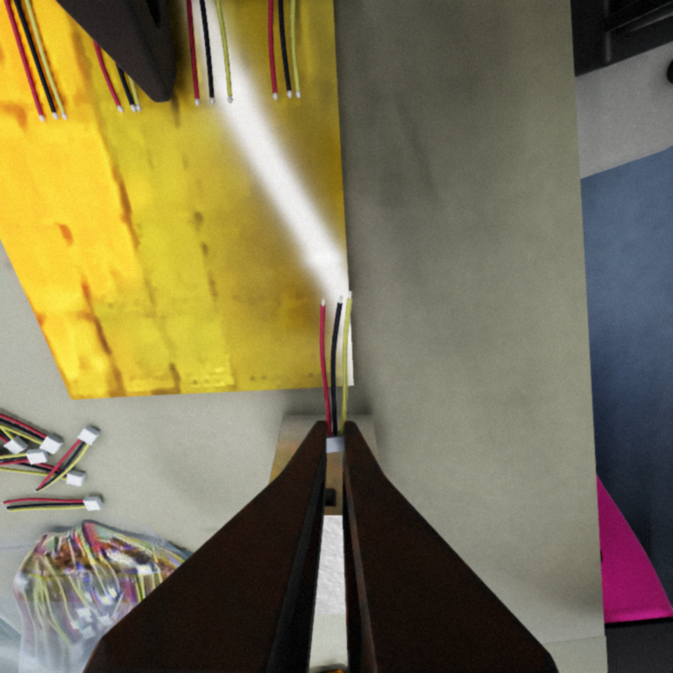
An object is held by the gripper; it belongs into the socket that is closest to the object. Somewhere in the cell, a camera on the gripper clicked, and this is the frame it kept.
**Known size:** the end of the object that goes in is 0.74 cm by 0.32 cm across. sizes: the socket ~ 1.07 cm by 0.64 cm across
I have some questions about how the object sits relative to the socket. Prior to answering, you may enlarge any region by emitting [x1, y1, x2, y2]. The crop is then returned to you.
[260, 360, 430, 530]
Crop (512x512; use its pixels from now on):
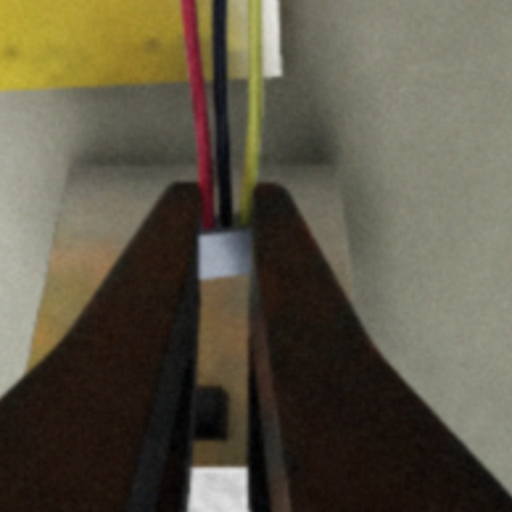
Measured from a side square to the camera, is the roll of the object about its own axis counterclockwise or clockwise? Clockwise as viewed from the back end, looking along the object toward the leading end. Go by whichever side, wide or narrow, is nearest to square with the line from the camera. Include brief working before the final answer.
Across its leading end, its midline runs from (195, 272) to (255, 265)
Square to the camera, that would run from (195, 268) to (256, 269)
So it's rolled about 10° counterclockwise
=> counterclockwise
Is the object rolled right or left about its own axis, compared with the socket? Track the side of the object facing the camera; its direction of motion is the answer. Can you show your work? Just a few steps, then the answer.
Across its leading end, its midline runs from (195, 272) to (255, 265)
Matched to the socket, that would run from (195, 268) to (256, 268)
So it's rolled about 10° right
=> right
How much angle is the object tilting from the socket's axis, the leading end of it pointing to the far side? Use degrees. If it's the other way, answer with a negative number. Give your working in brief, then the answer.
Leading end at (225, 268)
30 mm back along its center line: (229, 26)
If it were straight, that would be at (223, 11)
The difference has a component of 13.6 px to the near side
At about 5.58 px/mm, that's 13.6 / 5.58 = 2.4 mm
Its back end leans asin(2.4 / 30) = 5° that way, so its leading end points to the far side
=> 5
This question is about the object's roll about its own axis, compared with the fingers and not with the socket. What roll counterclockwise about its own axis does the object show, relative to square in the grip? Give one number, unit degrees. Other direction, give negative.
11
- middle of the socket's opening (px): (171, 412)
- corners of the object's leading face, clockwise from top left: (193, 262), (253, 254), (258, 275), (197, 282)
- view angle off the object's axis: 43°
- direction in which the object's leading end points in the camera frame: [-0.01, 0.87, 0.50]
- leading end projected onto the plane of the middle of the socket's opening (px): (226, 409)
